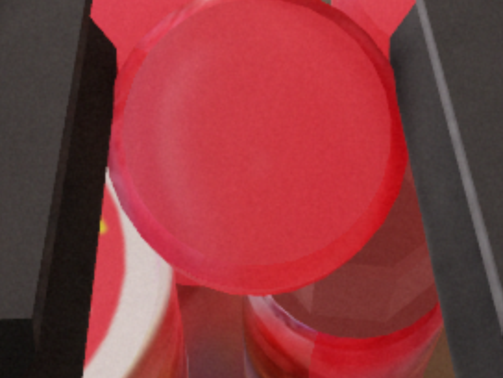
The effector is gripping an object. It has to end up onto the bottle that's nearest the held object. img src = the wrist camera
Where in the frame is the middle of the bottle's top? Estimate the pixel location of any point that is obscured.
(363, 183)
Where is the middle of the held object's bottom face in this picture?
(255, 156)
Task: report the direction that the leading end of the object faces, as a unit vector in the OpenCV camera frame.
[0.00, 0.24, 0.97]
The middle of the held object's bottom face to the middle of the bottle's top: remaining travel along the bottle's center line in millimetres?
14.8 mm
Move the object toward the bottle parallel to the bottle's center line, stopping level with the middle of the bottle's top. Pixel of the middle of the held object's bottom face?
(256, 204)
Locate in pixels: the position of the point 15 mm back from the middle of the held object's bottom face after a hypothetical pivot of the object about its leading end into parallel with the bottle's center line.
(255, 98)
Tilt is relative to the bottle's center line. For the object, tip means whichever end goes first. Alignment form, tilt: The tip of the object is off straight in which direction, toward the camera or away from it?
The tip is off straight by 14.0° away from the camera.
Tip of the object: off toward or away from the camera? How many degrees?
Away, 14.0°
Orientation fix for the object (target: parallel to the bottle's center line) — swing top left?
yes
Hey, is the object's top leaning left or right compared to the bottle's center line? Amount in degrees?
1.8° right
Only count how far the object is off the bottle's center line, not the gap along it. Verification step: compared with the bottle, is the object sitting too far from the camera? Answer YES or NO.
NO
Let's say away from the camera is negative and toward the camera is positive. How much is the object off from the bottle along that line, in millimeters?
+3.8 mm
